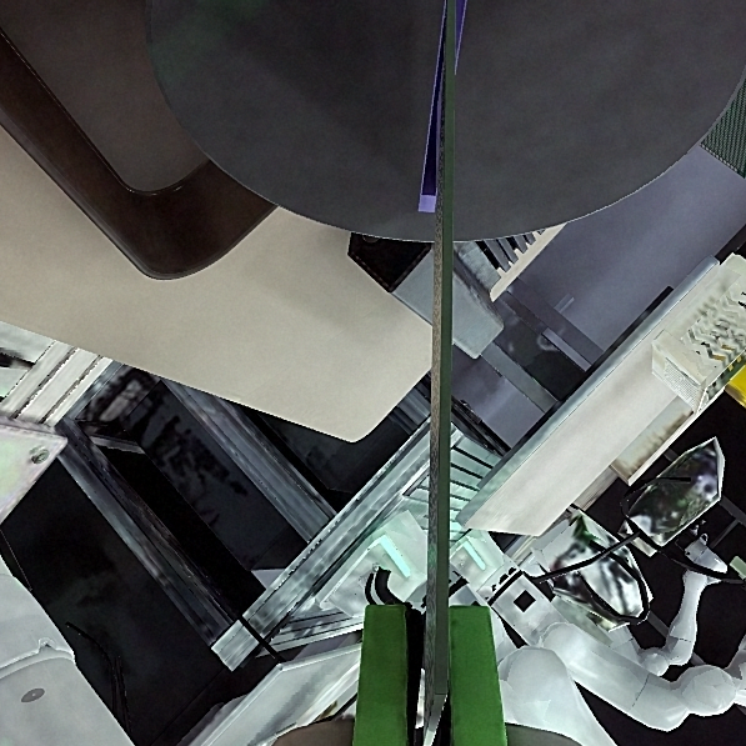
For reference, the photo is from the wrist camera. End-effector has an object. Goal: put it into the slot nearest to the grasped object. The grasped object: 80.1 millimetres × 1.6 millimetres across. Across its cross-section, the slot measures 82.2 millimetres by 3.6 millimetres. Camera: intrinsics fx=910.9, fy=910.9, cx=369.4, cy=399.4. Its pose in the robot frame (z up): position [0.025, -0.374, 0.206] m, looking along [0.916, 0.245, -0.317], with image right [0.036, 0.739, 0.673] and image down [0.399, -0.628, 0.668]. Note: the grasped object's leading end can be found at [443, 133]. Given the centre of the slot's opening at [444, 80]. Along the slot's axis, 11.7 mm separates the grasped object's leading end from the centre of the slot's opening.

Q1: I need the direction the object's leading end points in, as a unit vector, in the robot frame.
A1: [0.03, 0.71, -0.71]

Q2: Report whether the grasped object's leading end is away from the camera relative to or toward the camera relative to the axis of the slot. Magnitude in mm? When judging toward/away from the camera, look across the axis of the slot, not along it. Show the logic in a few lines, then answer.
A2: Leading end at [443, 133], slot at [444, 80]
Gap along the axis ≈ 11.7 mm
Pushed straight in, it lands at [444, 91]
Its miss has a component of 10.2 px away from the camera
Scale that way ≈ 3.28 px/mm
Offset = 10.2 / 3.28 = 3.1 mm
Final answer: away, 3.1 mm

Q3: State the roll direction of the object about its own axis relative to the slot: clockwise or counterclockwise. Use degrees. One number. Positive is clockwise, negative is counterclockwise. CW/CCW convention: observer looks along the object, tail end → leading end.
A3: -4

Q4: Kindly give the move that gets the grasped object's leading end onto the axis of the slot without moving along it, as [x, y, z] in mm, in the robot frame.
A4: [-3.1, 0.0, 0.0]

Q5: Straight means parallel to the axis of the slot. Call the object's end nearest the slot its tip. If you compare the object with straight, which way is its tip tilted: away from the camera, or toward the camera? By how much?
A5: Away from the camera, 2 degrees

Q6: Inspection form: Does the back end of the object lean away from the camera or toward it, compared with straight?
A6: The back end leans 2° toward the camera.

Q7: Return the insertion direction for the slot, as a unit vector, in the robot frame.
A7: [0.00, 0.71, -0.71]

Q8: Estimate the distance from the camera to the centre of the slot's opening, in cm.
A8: 20.9 cm

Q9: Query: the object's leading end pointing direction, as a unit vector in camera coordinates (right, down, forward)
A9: [0.05, -0.91, 0.42]

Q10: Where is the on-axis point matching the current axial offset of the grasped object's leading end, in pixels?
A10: [444, 124]
